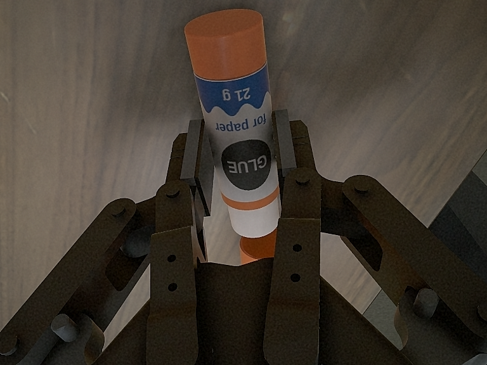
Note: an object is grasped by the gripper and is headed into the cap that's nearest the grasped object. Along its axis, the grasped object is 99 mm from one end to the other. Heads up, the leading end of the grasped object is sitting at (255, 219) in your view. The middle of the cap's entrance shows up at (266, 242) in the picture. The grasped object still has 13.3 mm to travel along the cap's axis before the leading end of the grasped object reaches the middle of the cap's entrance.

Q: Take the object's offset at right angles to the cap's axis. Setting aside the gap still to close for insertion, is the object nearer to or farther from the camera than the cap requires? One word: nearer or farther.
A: farther
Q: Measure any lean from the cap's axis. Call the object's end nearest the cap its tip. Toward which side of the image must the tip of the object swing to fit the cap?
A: Left
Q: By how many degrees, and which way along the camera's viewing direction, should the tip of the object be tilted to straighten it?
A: 9° toward the camera
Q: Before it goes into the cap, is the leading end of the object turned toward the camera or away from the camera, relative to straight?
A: away
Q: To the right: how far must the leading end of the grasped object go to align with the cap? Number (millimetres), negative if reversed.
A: 5.3
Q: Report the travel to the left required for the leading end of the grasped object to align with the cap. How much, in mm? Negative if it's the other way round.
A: -5.3
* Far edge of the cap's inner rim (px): (265, 227)
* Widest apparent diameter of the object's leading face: 48 px
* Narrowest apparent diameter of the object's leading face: 34 px
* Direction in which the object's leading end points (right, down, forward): [0.13, 0.76, 0.63]
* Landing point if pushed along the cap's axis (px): (256, 240)
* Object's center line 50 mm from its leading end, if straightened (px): (252, 129)
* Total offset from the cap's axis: 5.6 mm
